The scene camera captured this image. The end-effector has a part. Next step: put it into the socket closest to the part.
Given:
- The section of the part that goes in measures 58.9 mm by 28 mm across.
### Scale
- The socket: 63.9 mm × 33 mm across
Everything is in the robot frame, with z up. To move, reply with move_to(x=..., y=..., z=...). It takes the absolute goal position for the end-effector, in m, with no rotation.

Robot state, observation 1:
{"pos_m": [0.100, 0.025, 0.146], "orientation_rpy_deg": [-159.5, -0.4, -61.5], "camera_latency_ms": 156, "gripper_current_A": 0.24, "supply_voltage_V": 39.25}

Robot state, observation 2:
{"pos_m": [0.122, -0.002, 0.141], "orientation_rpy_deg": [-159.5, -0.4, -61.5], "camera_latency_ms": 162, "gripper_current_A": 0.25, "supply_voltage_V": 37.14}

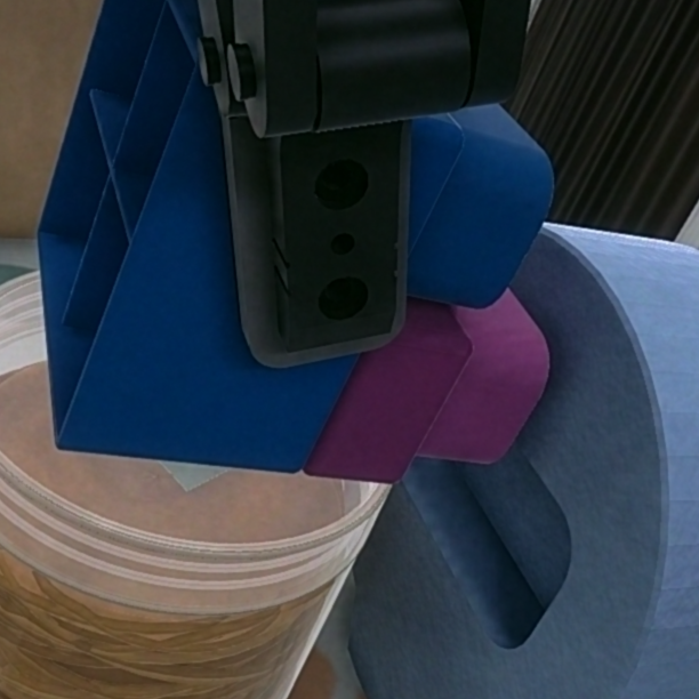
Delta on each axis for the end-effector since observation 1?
[0.022, -0.027, -0.005]
